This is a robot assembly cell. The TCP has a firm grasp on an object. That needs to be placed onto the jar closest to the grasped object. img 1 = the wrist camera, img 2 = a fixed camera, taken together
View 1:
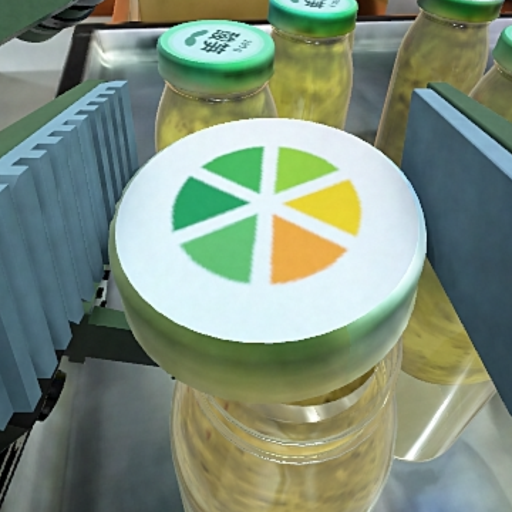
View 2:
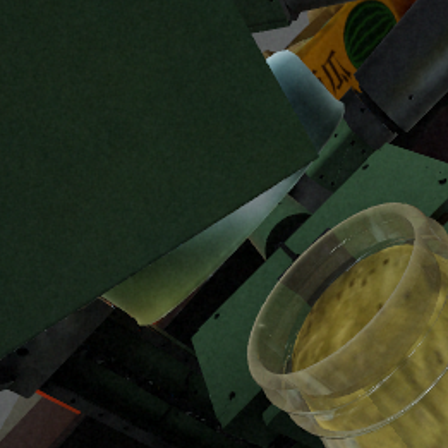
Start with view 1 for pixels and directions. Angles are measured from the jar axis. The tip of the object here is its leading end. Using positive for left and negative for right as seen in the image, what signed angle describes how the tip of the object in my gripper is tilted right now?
-4°
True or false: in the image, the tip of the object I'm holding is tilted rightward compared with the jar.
True
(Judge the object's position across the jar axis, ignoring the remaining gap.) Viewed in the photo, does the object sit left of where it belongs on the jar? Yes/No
Yes
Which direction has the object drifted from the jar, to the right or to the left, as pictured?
It has drifted to the left.
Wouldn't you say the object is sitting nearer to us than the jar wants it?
Yes
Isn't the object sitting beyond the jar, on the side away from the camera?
No
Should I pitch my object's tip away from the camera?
No.
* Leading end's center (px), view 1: (268, 251)
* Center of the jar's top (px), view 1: (297, 308)
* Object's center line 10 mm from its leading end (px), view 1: (267, 213)
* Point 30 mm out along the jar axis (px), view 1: (313, 205)
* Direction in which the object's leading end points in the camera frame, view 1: [0.02, 0.77, 0.63]
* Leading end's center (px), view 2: (243, 210)
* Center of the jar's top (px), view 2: (327, 282)
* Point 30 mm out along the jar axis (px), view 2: (202, 163)
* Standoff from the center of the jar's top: 19.3 mm
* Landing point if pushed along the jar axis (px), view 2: (313, 275)
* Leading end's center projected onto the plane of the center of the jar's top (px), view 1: (264, 312)
